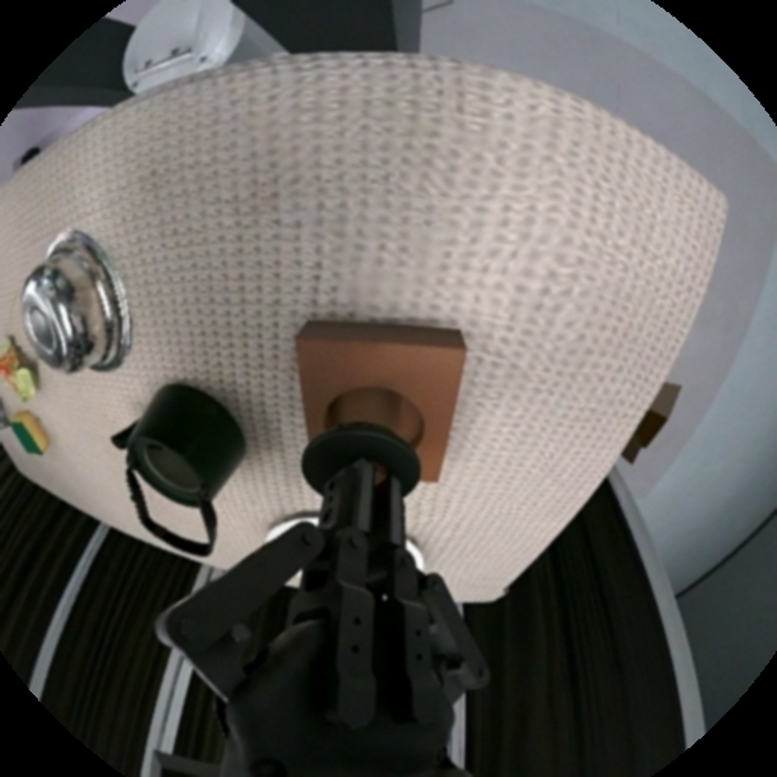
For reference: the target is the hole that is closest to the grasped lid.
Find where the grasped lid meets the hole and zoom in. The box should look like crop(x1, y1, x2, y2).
crop(270, 340, 470, 540)
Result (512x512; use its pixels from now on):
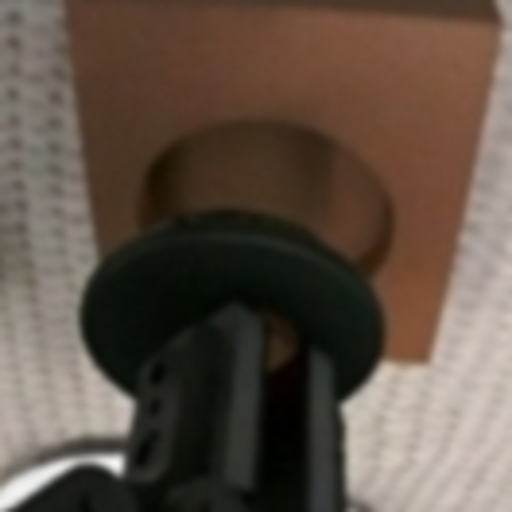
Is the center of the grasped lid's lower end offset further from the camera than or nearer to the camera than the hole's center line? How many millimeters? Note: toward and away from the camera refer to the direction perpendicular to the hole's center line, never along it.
nearer, 5.8 mm
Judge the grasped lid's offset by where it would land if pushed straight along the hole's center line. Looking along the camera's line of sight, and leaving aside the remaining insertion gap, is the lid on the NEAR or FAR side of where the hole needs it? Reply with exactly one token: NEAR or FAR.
NEAR
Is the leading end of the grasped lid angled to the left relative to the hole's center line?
yes
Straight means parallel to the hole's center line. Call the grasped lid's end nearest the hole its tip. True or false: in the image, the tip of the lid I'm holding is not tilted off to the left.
False
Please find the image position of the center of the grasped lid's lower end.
[234, 298]
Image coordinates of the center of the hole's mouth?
[264, 226]
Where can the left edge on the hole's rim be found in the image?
[136, 205]
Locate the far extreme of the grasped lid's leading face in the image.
[224, 370]
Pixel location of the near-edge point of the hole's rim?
[282, 121]
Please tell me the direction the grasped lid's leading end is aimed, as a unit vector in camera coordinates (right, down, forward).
[0.00, -0.57, 0.82]
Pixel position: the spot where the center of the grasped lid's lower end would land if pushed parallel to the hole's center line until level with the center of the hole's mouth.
[250, 205]
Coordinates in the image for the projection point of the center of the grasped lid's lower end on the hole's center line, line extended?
[250, 319]
